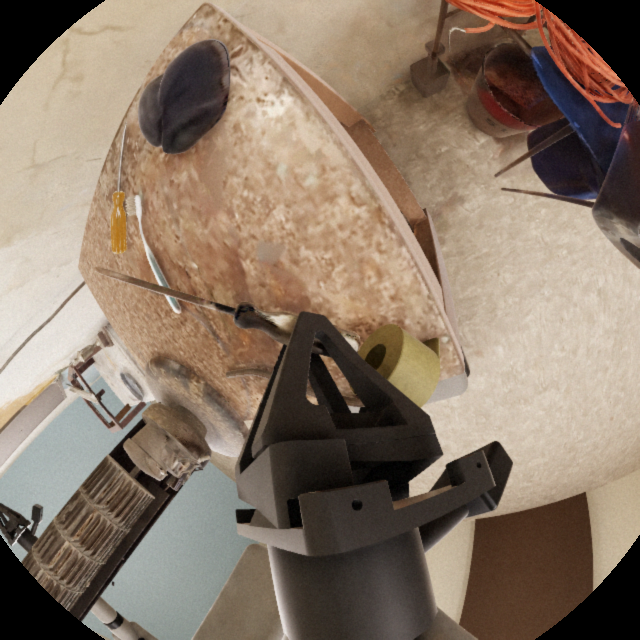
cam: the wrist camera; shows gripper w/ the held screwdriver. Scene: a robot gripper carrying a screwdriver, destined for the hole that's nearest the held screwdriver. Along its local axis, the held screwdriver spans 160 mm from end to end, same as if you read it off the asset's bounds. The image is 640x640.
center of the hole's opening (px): [374, 358]
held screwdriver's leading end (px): [356, 347]
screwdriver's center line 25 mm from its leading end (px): [315, 336]
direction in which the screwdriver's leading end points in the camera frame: [0.93, 0.28, 0.25]
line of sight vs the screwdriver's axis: 67°
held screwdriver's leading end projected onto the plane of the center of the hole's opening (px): [370, 356]
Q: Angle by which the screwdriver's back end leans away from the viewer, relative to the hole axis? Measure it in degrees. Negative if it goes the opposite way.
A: 1
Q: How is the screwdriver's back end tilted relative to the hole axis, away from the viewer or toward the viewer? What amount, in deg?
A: 1° away
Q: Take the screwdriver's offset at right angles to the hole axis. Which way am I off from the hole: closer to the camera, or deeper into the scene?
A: Deeper into the scene.
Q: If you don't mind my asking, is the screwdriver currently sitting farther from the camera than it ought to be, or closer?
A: farther
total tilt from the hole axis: 14°
